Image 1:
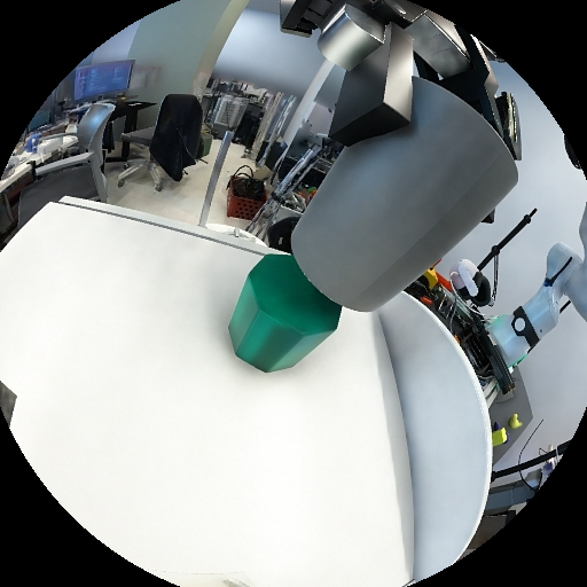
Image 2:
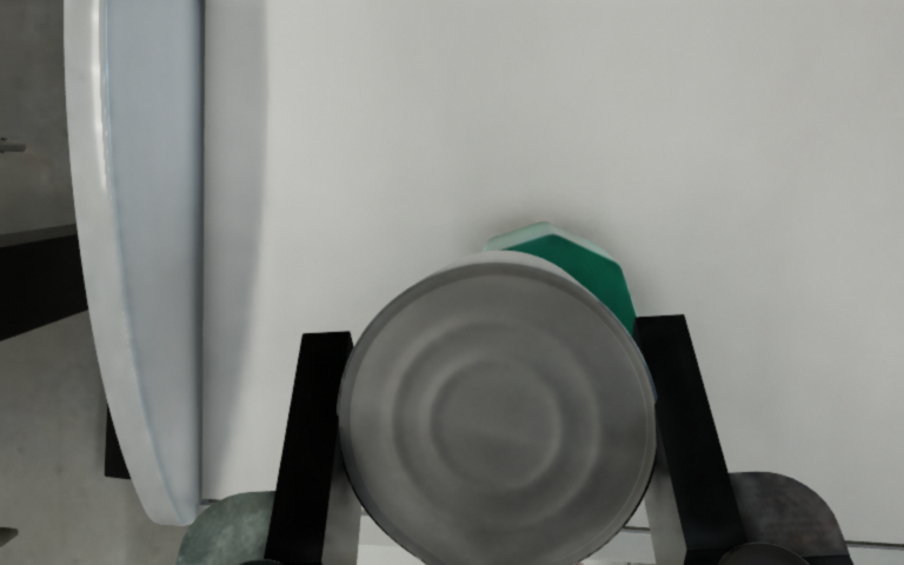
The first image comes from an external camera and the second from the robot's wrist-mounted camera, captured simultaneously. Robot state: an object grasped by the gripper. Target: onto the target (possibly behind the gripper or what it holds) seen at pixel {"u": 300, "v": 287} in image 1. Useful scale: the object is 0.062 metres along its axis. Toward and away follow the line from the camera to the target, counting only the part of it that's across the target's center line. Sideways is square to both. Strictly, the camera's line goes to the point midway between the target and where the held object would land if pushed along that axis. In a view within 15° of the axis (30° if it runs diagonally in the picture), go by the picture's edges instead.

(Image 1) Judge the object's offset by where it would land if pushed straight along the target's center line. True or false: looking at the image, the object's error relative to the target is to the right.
True
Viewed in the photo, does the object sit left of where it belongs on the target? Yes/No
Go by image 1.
No
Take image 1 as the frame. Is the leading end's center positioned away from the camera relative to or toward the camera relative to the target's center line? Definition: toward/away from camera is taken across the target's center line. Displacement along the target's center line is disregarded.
Away
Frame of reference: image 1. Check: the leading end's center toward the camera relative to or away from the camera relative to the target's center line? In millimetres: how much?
Away, 8 mm
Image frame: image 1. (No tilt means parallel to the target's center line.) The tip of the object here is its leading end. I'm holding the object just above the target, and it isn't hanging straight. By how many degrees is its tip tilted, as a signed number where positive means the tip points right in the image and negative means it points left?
-3.0°
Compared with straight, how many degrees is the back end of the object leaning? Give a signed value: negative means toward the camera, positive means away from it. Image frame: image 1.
-3.1°
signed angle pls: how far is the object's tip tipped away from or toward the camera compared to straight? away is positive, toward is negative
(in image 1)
+3.1°
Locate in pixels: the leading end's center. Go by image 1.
[342, 262]
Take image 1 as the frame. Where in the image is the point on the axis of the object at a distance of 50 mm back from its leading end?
[435, 154]
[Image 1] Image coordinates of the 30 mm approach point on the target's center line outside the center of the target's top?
[343, 226]
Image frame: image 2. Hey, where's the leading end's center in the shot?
[501, 355]
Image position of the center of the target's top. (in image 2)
[547, 326]
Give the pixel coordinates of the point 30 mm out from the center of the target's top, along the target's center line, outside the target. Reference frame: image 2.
[556, 357]
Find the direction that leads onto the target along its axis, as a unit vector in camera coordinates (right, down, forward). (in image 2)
[0.06, -0.14, 0.99]
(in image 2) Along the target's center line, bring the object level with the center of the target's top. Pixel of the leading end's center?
[501, 339]
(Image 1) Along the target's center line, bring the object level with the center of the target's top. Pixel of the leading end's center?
[322, 288]
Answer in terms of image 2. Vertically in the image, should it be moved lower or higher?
Higher
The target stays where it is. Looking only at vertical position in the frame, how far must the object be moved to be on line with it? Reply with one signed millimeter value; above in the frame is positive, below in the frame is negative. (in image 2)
+3 mm
